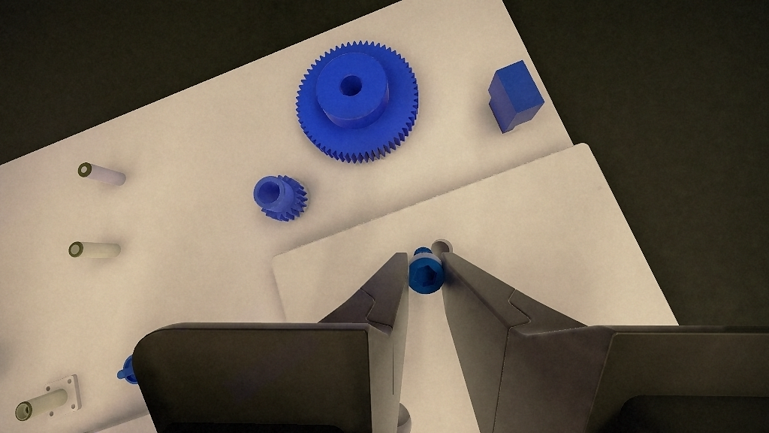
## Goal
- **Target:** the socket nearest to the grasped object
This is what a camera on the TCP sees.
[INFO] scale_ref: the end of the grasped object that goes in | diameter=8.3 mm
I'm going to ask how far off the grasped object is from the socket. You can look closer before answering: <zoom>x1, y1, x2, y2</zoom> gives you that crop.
<zoom>370, 190, 470, 290</zoom>
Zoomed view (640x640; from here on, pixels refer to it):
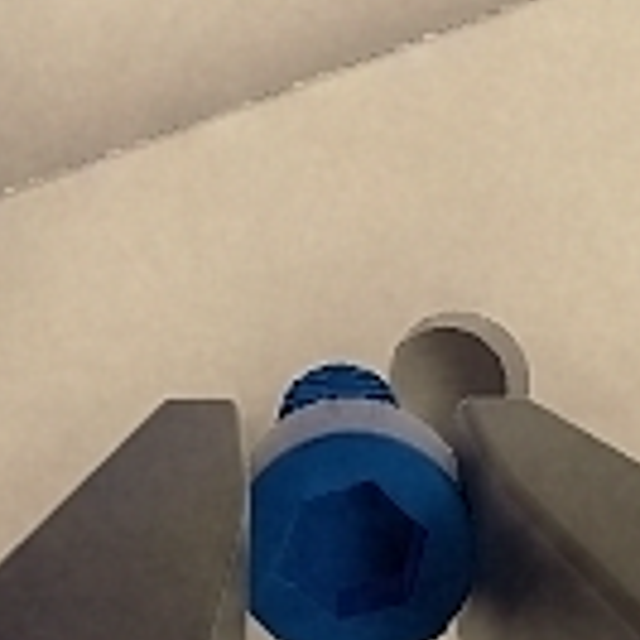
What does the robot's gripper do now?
Swing the grasped object's back end 14.7 degrees up in the image, pivoting on its leading end. Move the grasped object 8 mm right and 3 mm up in the image. Then slide it straight in.
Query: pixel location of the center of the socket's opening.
[459, 380]
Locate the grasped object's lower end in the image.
[339, 422]
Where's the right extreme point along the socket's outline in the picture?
[528, 380]
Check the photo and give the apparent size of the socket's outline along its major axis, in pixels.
138 px
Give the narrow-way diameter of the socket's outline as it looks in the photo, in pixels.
134 px
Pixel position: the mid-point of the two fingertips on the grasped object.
[318, 489]
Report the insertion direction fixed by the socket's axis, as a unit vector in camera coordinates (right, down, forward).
[0.12, 0.14, 0.98]
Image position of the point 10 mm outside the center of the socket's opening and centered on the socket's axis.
[470, 374]
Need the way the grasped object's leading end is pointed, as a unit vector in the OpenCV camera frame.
[0.09, -0.11, 0.99]
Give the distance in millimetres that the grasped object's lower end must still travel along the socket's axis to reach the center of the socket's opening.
Can't tell exactly from nearly end-on: about 0 to 7 mm. A side view would settle it.
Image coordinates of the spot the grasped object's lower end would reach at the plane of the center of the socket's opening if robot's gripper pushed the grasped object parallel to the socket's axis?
[339, 423]
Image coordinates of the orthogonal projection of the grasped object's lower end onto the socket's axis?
[463, 378]
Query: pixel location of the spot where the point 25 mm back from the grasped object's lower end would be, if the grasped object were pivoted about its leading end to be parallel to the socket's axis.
[344, 414]
